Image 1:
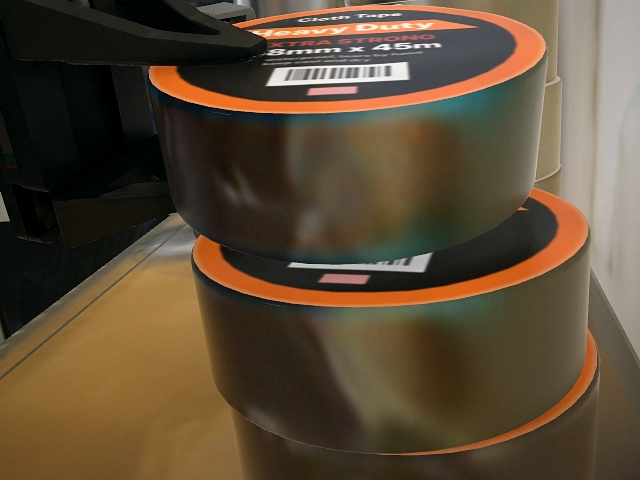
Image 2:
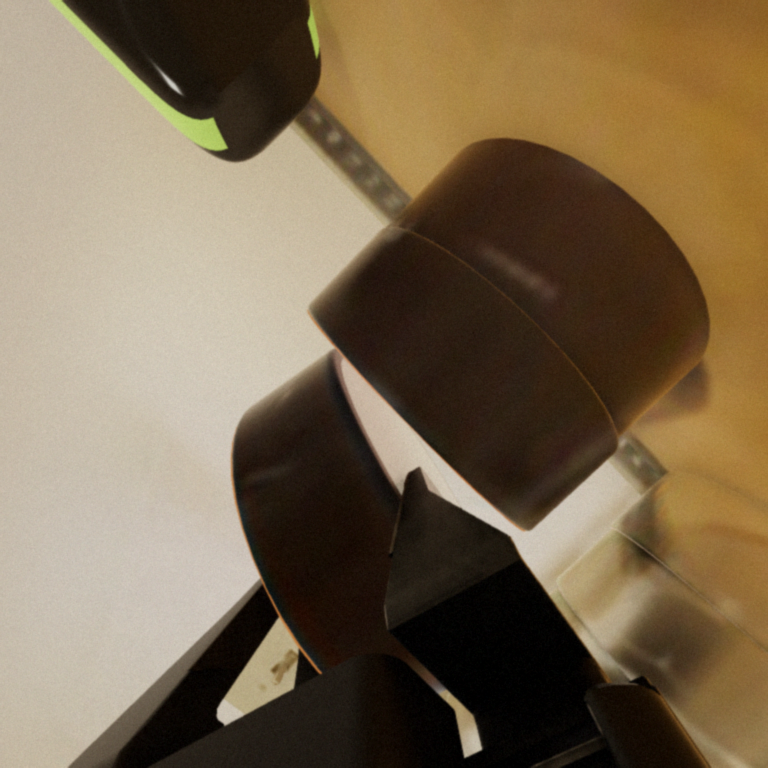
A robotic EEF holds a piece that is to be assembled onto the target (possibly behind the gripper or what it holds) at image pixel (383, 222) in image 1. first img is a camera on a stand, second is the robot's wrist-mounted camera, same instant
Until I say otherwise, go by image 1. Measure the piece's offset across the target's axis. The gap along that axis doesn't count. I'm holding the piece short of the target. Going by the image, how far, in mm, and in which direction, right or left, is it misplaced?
10.5 mm, left

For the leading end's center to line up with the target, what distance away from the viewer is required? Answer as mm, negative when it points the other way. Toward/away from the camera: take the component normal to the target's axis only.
-21.4

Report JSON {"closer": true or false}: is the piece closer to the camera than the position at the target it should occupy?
{"closer": false}

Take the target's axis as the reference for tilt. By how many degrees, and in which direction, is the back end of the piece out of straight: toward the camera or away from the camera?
11°, toward the camera

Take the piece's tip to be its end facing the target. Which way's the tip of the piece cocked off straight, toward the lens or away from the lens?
Away

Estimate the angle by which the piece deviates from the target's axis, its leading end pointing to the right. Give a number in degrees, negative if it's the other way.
-2

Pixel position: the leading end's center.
(349,168)

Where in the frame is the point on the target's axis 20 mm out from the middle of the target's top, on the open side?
(379,166)

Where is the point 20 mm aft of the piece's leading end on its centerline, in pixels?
(346,117)

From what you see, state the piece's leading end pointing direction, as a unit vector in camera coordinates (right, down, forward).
[0.08, 0.86, 0.51]

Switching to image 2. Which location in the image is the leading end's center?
(423,474)

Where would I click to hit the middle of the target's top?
(413,412)

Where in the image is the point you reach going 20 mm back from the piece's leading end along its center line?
(385,498)

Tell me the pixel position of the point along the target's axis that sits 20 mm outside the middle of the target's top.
(382,442)

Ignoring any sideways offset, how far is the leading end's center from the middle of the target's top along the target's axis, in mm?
14.9 mm

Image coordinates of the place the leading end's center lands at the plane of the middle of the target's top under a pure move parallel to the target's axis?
(448,450)

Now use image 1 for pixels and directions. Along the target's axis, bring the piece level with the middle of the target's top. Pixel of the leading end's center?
(352,207)
